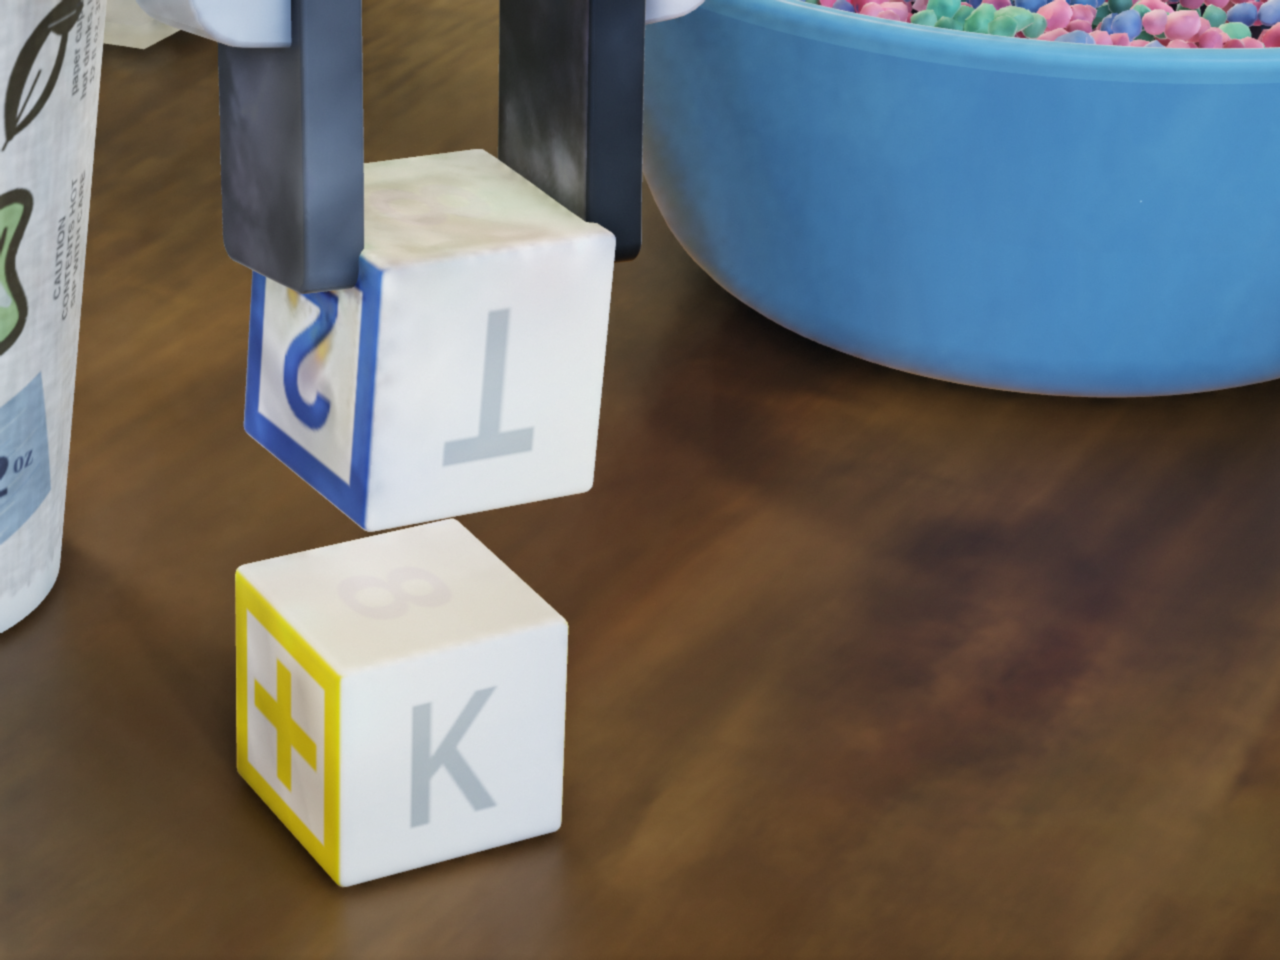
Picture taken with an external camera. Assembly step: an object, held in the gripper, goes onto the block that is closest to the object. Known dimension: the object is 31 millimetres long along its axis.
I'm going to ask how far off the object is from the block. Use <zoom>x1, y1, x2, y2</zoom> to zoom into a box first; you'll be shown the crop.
<zoom>40, 0, 790, 750</zoom>
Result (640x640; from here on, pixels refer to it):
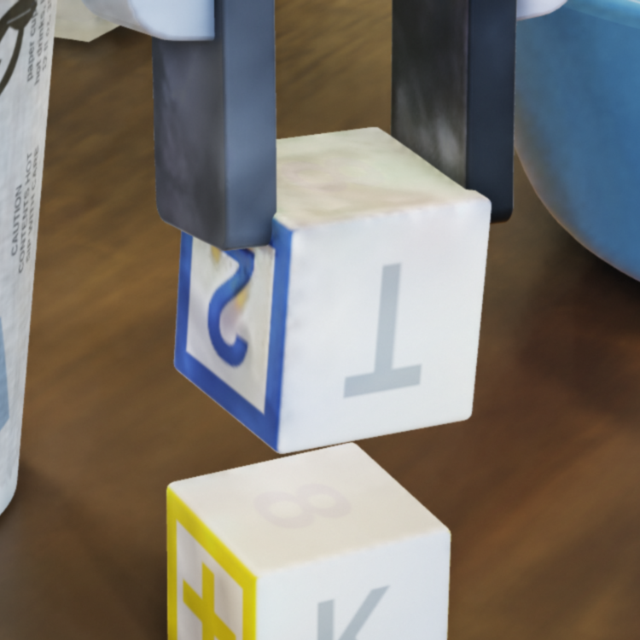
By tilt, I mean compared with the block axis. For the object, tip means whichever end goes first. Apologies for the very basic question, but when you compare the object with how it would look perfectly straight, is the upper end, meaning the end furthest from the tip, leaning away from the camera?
Yes
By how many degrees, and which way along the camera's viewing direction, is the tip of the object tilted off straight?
3° toward the camera
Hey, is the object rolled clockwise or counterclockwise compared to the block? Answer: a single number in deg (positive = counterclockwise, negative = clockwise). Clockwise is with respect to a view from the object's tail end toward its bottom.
3
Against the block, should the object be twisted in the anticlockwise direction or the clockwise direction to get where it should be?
clockwise
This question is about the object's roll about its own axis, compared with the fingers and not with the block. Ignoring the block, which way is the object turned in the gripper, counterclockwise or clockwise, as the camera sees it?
It's turned counterclockwise in the gripper.
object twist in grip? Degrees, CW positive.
-3°
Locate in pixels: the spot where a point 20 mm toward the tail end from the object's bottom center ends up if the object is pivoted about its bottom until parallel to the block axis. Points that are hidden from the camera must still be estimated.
[323, 258]
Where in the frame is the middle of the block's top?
[307, 504]
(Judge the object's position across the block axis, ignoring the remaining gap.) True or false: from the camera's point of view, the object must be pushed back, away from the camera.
True
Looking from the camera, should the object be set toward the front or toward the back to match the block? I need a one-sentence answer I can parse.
It should be set toward the back.
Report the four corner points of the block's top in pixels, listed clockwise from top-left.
[162, 480], [355, 437], [455, 529], [256, 577]
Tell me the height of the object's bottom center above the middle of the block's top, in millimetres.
18
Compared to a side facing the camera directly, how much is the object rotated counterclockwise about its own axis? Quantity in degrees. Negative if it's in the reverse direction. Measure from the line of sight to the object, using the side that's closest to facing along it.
32
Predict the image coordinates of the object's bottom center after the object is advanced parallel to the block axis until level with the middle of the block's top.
[319, 512]
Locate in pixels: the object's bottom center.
[321, 395]
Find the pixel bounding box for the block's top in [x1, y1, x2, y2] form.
[162, 437, 455, 577]
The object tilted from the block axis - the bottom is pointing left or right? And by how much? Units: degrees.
3° left
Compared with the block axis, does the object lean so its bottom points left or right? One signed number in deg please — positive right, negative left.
-3
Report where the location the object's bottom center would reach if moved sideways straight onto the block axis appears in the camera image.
[308, 388]
